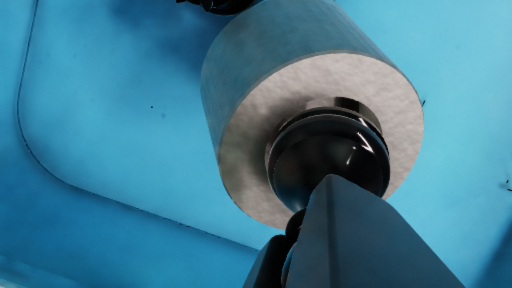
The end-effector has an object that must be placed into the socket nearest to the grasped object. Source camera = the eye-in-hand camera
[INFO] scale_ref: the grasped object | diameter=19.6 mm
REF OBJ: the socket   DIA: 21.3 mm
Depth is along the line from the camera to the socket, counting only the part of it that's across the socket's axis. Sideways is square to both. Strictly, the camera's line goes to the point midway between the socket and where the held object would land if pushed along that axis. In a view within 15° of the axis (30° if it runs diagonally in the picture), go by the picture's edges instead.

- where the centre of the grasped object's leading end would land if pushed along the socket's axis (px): [322, 143]
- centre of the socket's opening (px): [324, 151]
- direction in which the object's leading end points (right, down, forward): [0.14, -0.54, 0.83]
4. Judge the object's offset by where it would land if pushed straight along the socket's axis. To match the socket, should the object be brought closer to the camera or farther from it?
Farther
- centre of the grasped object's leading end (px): [329, 155]
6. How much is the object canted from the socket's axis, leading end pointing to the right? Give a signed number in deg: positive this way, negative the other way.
18
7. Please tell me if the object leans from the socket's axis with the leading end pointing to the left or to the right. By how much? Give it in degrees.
right, 18 degrees
